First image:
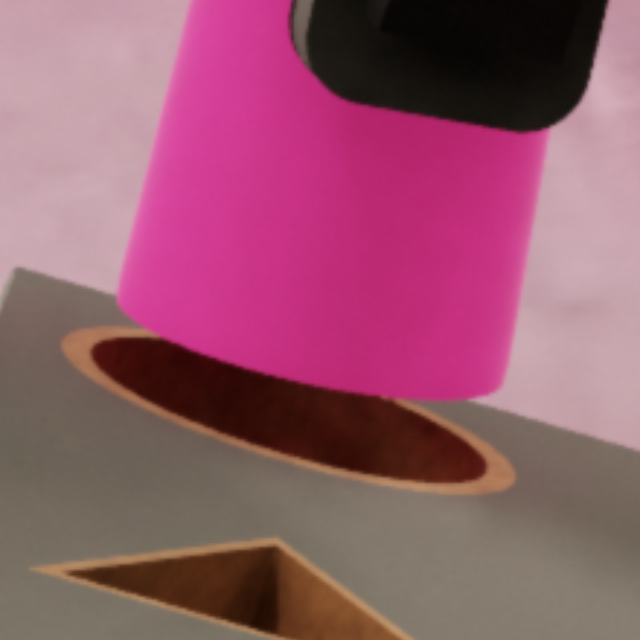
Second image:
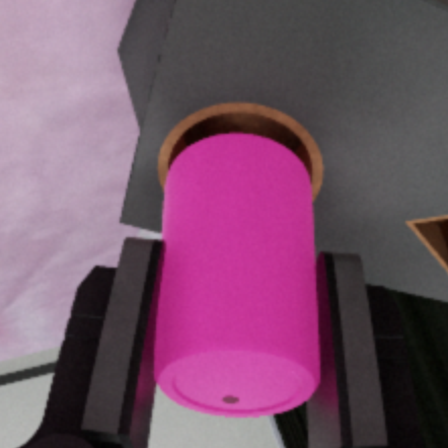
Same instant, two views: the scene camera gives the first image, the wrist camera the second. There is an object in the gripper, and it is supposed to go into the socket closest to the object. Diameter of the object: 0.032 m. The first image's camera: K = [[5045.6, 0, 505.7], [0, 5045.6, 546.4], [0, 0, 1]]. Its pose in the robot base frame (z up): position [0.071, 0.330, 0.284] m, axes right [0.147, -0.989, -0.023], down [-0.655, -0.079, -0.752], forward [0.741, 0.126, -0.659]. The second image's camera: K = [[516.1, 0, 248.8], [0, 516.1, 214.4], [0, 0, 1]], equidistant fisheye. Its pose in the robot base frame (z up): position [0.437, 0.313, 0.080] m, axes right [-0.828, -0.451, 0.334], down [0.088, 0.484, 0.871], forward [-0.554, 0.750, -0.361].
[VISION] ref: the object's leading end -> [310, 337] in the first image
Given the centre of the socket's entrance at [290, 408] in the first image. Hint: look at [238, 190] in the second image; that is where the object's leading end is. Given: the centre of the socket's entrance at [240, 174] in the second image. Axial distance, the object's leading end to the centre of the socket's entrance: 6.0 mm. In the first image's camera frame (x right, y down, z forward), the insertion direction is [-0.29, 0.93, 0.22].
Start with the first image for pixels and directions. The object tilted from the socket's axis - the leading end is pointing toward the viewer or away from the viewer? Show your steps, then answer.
Leading end at [310, 337]
10 mm back along its center line: [337, 216]
If it were straight, that would be at [347, 218]
The difference has a component of 0.6 px toward the viewer
At about 2.13 px/mm, that's 0.6 / 2.13 = 0.3 mm
Its back end leans asin(0.3 / 10) = 2° that way, so its leading end points away from the viewer
=> Away
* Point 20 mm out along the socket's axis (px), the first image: [362, 170]
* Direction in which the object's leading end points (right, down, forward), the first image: [-0.22, 0.94, 0.25]
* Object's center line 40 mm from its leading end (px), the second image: [231, 351]
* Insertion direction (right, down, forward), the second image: [0.02, -0.65, 0.76]
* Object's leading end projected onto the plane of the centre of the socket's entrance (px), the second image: [239, 174]
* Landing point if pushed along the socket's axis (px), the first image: [289, 407]
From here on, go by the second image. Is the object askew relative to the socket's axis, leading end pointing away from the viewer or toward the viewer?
Toward
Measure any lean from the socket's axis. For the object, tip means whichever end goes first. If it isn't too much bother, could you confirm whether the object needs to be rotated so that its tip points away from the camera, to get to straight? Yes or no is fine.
Yes
